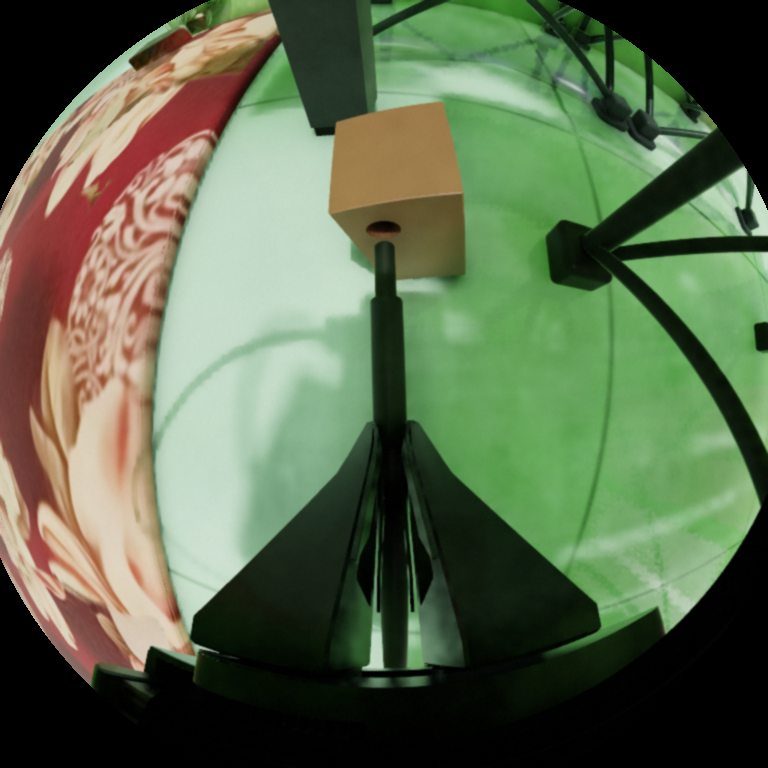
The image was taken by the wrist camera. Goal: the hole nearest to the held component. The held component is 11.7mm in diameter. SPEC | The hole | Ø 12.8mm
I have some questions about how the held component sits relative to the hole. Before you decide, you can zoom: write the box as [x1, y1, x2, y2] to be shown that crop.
[320, 200, 460, 340]
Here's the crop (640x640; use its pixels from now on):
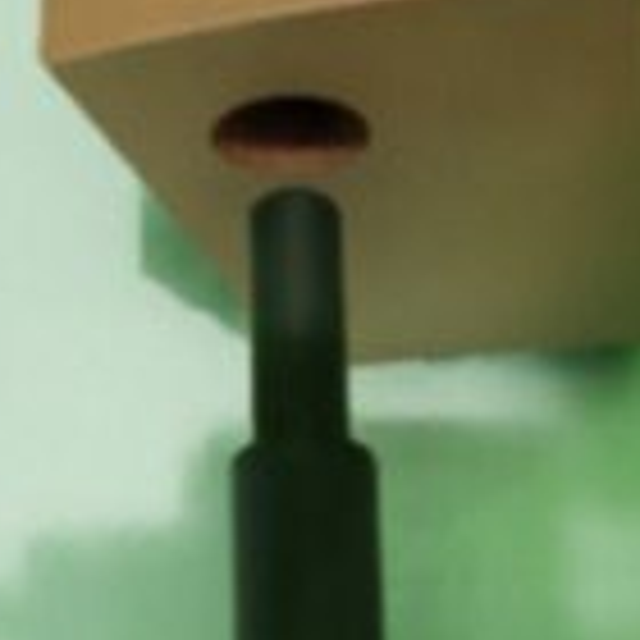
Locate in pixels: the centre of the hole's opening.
(290, 137)
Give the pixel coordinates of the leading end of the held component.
(293, 207)
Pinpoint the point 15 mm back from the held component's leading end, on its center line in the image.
(299, 368)
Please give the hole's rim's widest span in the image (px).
161
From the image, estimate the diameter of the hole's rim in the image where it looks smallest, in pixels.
79
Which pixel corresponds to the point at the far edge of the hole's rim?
(291, 175)
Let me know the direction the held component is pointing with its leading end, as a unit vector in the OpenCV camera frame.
[-0.03, -1.00, 0.04]
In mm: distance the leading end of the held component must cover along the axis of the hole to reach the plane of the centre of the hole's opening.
3.8 mm
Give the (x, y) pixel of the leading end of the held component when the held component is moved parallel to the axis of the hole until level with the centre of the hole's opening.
(292, 169)
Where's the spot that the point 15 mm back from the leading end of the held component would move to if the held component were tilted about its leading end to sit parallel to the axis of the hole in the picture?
(298, 370)
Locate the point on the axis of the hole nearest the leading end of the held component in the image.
(291, 176)
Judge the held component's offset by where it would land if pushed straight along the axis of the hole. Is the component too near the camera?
No
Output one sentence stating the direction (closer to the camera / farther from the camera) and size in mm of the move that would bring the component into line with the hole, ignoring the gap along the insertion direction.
Move it 5.5 mm closer to the camera.
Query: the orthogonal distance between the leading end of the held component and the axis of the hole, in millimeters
5.5
